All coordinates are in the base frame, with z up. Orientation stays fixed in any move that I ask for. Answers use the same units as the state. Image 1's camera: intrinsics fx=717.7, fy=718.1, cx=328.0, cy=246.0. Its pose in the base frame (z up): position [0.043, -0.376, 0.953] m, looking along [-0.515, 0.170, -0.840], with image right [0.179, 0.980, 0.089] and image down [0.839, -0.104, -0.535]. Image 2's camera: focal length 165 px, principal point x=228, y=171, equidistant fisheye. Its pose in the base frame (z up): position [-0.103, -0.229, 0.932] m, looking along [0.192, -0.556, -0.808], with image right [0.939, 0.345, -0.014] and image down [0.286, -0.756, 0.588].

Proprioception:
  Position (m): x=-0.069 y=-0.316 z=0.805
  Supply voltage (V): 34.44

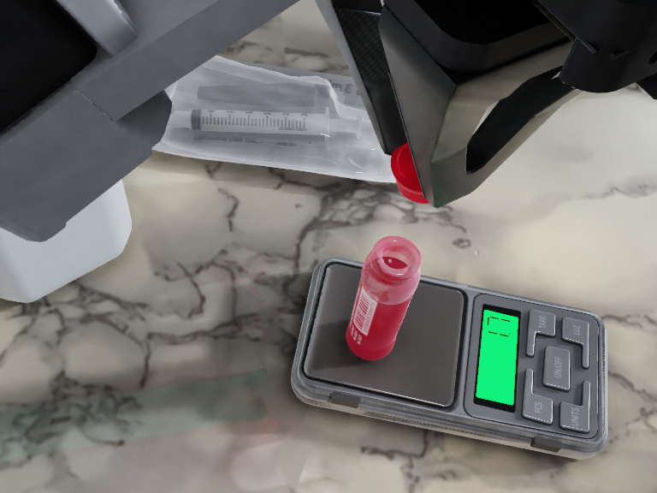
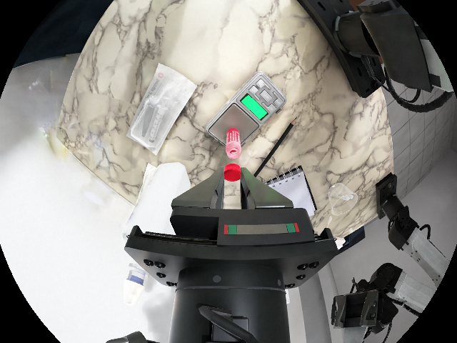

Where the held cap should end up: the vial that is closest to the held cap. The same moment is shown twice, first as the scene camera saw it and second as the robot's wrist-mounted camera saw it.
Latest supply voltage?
34.44 V
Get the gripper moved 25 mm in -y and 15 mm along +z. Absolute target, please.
x=-0.069 y=-0.341 z=0.820
